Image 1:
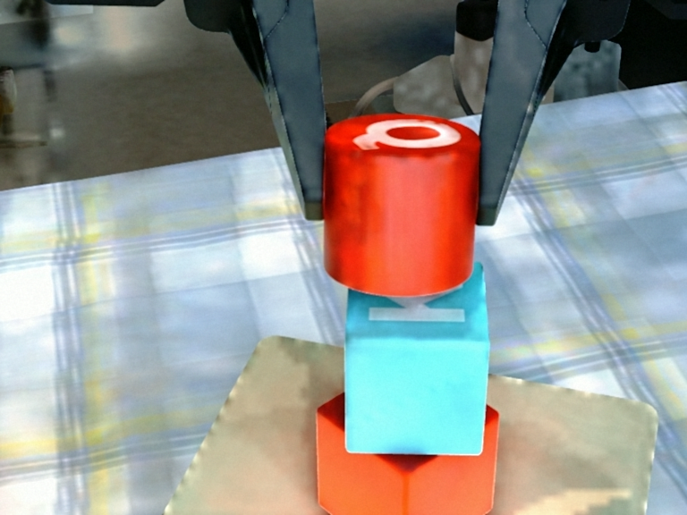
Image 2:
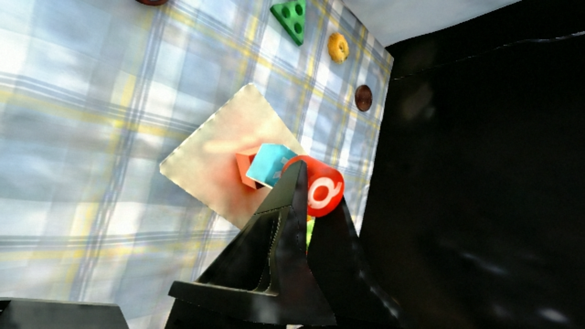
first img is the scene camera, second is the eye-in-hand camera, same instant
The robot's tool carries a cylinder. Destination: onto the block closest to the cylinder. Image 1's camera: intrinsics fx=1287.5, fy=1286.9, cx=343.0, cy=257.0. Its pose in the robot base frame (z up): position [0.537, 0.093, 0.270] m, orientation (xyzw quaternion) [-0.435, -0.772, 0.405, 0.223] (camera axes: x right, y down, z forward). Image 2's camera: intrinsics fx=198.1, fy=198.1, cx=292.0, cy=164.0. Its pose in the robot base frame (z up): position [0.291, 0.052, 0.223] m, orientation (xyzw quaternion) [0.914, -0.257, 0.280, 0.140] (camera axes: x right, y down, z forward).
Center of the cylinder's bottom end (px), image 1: (397, 268)
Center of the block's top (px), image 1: (416, 299)
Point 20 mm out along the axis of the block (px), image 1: (418, 218)
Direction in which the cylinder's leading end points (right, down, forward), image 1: [-0.02, 0.93, 0.38]
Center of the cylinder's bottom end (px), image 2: (299, 176)
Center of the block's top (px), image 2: (288, 172)
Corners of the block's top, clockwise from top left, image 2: (282, 143), (310, 163), (293, 198), (263, 182)
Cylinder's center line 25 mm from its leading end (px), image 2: (320, 191)
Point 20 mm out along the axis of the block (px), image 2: (306, 176)
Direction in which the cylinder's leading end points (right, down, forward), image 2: [-0.46, -0.30, 0.84]
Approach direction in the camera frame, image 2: [-0.58, -0.11, 0.80]
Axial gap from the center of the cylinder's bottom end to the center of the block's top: 8.0 mm
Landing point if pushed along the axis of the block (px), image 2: (292, 174)
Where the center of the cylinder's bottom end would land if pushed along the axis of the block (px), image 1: (397, 299)
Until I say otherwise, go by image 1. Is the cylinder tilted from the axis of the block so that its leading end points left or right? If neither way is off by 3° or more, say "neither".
neither
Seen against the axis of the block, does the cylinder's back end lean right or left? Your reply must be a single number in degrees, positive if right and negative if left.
+0.8
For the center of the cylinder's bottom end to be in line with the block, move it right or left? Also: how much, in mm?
Right, 4.0 mm
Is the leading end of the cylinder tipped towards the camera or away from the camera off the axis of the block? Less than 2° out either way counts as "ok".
Towards
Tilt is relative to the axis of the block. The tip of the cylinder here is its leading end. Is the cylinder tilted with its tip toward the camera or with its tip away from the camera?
It's tilted 12.9° with its tip toward the camera.
